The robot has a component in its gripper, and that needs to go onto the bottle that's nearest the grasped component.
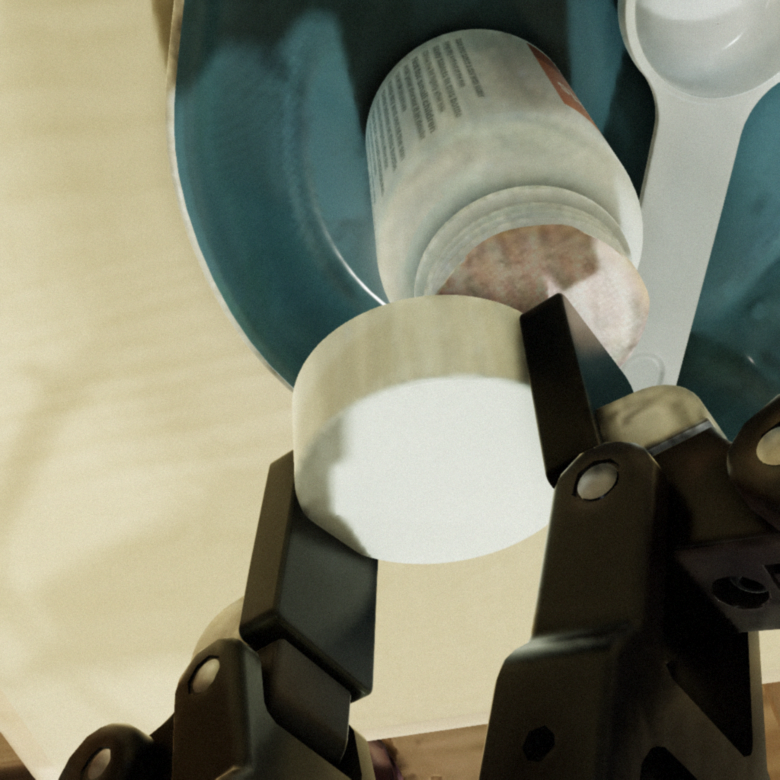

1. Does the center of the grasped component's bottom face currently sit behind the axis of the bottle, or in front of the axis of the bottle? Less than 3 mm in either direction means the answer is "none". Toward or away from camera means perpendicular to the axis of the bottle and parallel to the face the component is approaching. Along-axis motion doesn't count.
none
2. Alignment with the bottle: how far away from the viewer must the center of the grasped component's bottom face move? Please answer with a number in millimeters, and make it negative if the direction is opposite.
-1.8
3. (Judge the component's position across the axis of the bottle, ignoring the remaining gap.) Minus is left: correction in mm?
19.8 mm
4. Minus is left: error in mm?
-19.8 mm
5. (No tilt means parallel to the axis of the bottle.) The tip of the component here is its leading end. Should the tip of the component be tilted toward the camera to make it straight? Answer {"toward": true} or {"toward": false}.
{"toward": false}
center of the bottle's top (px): (536, 323)
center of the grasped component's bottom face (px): (430, 400)
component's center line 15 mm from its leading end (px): (442, 472)
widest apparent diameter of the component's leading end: 276 px
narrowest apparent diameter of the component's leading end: 190 px
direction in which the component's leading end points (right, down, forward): [-0.09, -0.71, 0.70]
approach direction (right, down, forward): [-0.06, -0.59, 0.80]
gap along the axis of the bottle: 11.3 mm
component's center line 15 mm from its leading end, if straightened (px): (439, 461)
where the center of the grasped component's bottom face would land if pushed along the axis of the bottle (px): (424, 360)
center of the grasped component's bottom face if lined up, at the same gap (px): (549, 361)
